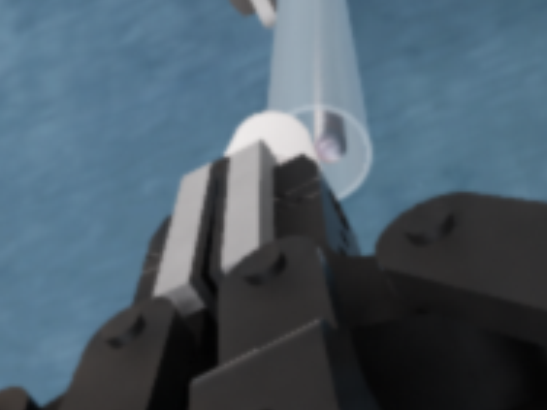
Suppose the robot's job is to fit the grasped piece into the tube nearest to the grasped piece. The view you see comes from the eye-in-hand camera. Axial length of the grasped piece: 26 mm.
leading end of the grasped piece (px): (272, 148)
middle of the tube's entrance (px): (317, 157)
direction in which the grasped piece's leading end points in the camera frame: [0.01, -0.49, 0.87]
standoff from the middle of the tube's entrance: 2 mm
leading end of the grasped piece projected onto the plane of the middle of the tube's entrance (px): (272, 145)

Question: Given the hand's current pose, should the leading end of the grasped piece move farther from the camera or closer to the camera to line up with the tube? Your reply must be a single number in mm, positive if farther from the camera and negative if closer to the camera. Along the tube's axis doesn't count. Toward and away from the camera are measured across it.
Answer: 2

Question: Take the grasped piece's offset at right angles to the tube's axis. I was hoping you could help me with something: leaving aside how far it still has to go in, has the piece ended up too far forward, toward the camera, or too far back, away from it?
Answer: forward

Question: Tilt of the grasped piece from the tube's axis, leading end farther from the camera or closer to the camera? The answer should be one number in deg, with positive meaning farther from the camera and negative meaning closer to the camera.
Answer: 1
